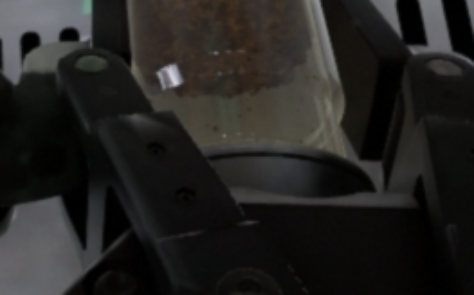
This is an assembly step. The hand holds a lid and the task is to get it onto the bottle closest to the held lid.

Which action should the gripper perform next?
Move the lid 2 mm nearer to the camera. Then slide it straight on.

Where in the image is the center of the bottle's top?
[239, 191]

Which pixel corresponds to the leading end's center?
[242, 204]

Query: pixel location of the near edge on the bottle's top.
[231, 135]

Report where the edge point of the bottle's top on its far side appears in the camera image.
[245, 236]

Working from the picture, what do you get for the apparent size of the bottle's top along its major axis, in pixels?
221

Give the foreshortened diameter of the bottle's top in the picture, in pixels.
101

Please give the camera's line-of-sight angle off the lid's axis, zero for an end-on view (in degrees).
64

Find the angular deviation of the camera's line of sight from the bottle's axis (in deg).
63

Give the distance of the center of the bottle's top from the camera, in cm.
15.0 cm

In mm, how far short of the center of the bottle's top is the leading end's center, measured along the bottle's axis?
2 mm
